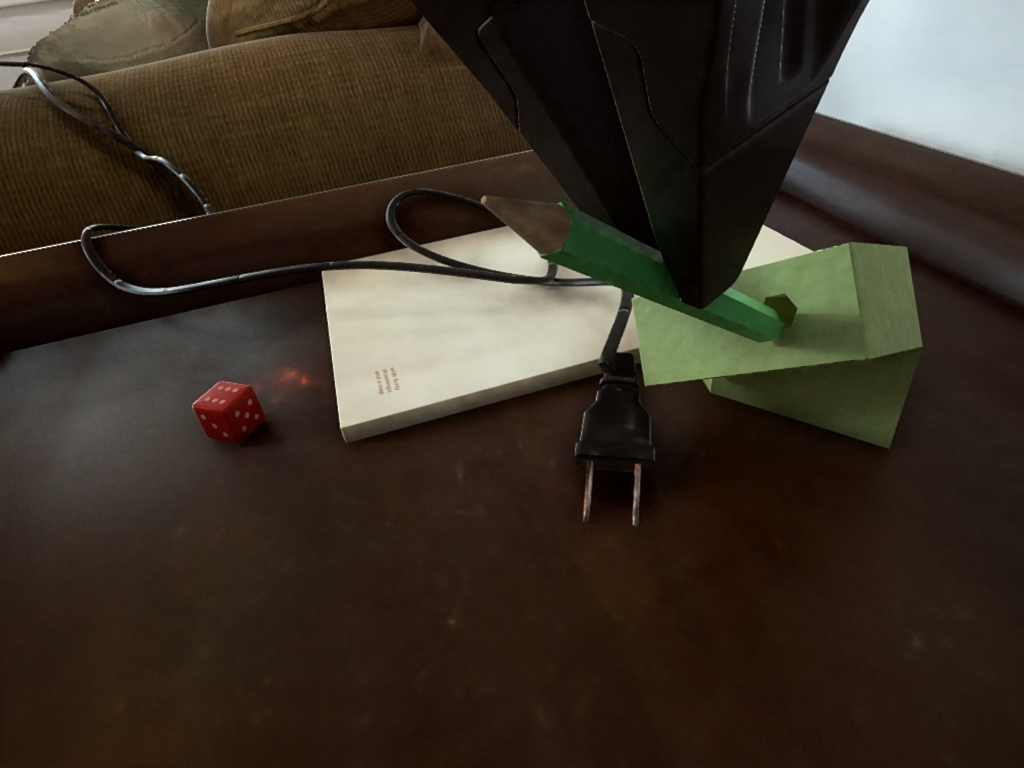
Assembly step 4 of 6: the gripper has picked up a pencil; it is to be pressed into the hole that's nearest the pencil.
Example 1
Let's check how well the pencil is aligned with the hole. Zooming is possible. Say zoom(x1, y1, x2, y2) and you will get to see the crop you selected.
zoom(690, 240, 830, 380)
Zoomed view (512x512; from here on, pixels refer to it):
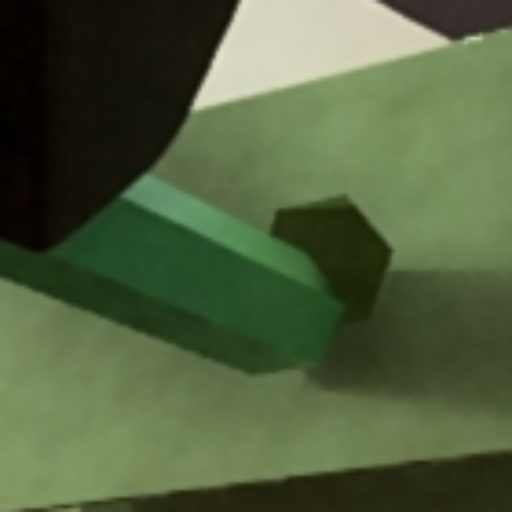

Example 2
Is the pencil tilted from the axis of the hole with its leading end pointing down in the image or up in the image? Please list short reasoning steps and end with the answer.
Leading end at (281, 316)
20 mm back along its center line: (139, 252)
If it were straight, that would be at (106, 336)
The difference has a component of 79.4 px up in the image
At about 18.44 px/mm, that's 79.4 / 18.44 = 4.3 mm
Its back end leans asin(4.3 / 20) = 12° that way, so its leading end points down in the image
Final answer: Down

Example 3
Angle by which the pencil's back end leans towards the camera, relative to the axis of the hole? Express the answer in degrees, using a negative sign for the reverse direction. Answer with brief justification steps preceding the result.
Leading end at (281, 316)
20 mm back along its center line: (139, 252)
If it were straight, that would be at (106, 336)
The difference has a component of 34.2 px closer to the camera
At about 16.87 px/mm, that's 34.2 / 16.87 = 2.0 mm
Its back end leans asin(2.0 / 20) = 6° that way, so its leading end points farther from the camera
Final answer: +6

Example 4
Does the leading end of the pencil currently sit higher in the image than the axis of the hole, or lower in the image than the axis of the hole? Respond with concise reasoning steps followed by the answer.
Leading end at (281, 316), hole at (322, 263)
Gap along the axis ≈ 2.4 mm
Pushed straight in, it lands at (299, 314)
Its miss has a component of 48.0 px down in the image
Scale that way ≈ 16.5 px/mm
Offset = 48.0 / 16.5 = 2.9 mm
Final answer: Lower

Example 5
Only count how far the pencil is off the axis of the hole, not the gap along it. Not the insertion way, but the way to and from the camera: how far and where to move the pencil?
1.6 mm closer to the camera

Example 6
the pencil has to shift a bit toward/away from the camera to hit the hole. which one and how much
toward, 1.6 mm

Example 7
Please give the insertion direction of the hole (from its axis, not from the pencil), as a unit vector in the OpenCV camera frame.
[0.74, -0.11, 0.66]

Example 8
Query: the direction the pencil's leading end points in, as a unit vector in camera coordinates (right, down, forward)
[0.68, 0.11, 0.73]

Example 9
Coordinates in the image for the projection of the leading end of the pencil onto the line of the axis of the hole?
(304, 265)
